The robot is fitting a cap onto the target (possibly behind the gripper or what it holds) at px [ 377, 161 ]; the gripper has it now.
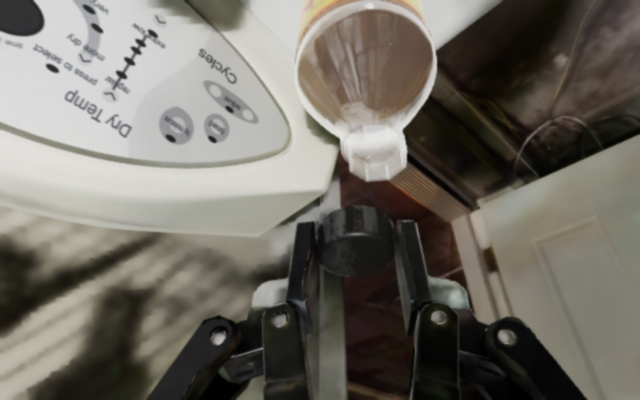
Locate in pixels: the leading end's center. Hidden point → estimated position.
[355, 229]
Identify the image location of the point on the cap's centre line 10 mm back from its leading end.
[356, 250]
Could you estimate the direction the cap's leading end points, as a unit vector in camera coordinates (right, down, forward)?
[0.01, -0.75, 0.66]
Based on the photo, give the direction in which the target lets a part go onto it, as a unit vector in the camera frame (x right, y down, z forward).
[0.00, -0.76, 0.65]
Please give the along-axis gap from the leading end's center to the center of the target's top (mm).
23.4
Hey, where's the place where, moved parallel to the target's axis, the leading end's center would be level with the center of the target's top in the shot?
[352, 185]
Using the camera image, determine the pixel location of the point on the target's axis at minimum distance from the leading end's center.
[383, 206]
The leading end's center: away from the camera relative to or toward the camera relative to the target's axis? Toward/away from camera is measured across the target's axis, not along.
Away
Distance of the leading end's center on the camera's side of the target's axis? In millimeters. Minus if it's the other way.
-12.9
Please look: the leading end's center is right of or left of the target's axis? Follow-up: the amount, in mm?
11.5 mm left
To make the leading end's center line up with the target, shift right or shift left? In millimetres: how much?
11.5 mm right
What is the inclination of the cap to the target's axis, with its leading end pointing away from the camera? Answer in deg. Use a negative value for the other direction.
0.4
